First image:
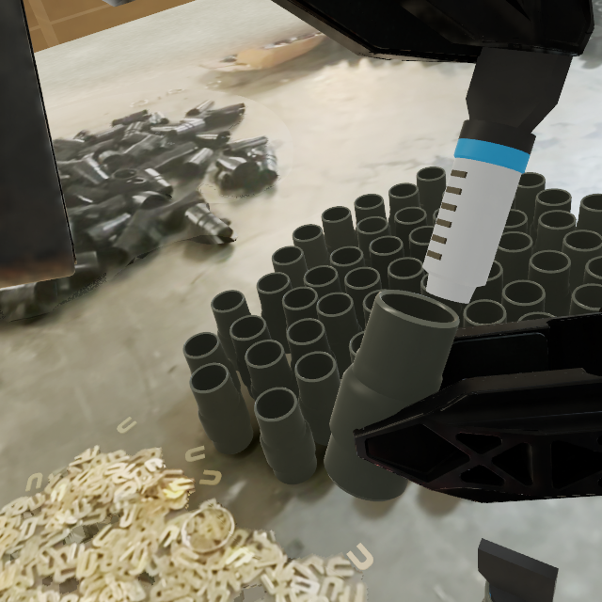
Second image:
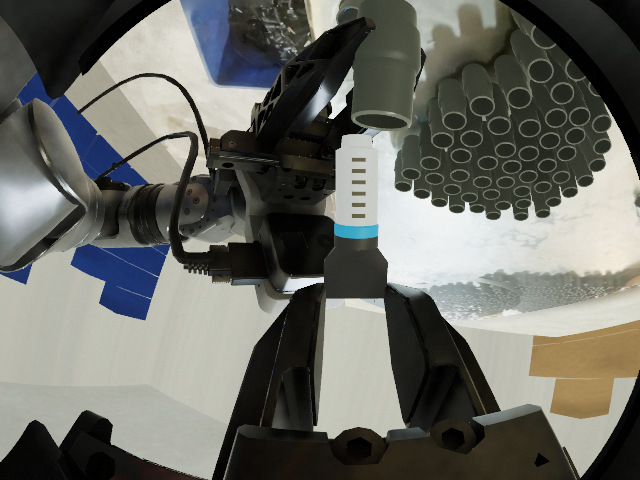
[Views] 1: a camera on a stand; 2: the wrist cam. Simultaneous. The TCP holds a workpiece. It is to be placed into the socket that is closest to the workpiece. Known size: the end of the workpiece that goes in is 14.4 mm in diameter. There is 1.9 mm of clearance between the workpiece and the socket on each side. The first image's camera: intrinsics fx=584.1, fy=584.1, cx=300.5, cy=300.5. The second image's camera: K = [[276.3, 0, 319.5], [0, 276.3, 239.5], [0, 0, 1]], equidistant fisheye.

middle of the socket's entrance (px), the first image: (418, 305)
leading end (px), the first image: (447, 296)
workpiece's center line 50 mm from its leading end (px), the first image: (517, 72)
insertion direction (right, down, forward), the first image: [-0.22, 0.92, 0.33]
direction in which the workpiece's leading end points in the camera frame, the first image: [-0.25, 0.95, 0.20]
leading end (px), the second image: (356, 136)
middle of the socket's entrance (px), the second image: (381, 123)
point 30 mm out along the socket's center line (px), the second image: (372, 208)
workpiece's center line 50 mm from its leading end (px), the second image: (355, 276)
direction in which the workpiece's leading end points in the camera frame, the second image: [-0.01, -0.98, -0.22]
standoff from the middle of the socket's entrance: 6 mm
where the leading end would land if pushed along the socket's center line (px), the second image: (358, 120)
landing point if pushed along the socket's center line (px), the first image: (439, 319)
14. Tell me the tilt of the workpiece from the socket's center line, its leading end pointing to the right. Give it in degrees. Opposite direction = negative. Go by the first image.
1
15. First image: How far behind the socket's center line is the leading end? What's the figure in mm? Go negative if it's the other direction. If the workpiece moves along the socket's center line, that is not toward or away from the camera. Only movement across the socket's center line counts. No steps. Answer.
-5
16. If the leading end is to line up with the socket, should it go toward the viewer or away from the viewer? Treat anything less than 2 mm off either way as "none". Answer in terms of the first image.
away
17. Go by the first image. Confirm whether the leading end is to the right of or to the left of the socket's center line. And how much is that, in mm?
right, 6 mm
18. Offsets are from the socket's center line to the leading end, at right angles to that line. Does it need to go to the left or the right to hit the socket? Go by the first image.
left
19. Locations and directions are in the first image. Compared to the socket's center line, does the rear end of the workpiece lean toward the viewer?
no
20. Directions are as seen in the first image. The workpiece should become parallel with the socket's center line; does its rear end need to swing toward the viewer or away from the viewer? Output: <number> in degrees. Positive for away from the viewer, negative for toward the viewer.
-7
